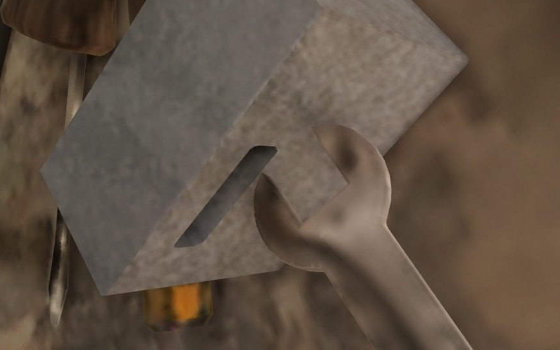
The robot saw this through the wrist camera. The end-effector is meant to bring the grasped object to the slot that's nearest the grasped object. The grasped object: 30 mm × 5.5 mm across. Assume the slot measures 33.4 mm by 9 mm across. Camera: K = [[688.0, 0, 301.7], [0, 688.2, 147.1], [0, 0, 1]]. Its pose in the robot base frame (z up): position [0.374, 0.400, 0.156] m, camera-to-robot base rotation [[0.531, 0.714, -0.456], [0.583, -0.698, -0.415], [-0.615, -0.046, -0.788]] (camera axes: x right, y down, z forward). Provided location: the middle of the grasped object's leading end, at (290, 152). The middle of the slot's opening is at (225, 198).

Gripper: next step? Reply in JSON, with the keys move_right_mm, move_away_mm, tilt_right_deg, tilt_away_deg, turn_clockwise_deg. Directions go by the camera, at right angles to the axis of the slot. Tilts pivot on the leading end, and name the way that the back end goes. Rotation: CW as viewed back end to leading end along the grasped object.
{"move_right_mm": -17.4, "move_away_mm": 6.0, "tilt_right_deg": 1, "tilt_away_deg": 4, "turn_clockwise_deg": -16}
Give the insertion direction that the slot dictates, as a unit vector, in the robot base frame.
[-1.00, 0.00, 0.00]
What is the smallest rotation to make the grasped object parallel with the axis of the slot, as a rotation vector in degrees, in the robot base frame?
[0, 4, -1]
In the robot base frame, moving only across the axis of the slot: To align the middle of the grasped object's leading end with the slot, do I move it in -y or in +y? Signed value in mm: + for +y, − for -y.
-17.9
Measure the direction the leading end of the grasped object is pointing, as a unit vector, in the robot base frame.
[-1.00, -0.03, -0.07]
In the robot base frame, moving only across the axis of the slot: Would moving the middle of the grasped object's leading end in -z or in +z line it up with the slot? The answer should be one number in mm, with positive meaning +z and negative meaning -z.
+4.3
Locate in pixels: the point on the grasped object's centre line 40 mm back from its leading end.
(397, 304)
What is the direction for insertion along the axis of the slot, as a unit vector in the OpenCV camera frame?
[-0.53, -0.71, 0.46]
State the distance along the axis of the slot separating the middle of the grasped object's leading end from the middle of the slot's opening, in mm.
2.9 mm
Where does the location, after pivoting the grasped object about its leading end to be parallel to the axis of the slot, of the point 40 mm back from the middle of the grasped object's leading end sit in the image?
(402, 306)
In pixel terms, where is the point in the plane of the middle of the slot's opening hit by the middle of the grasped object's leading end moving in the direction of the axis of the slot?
(283, 143)
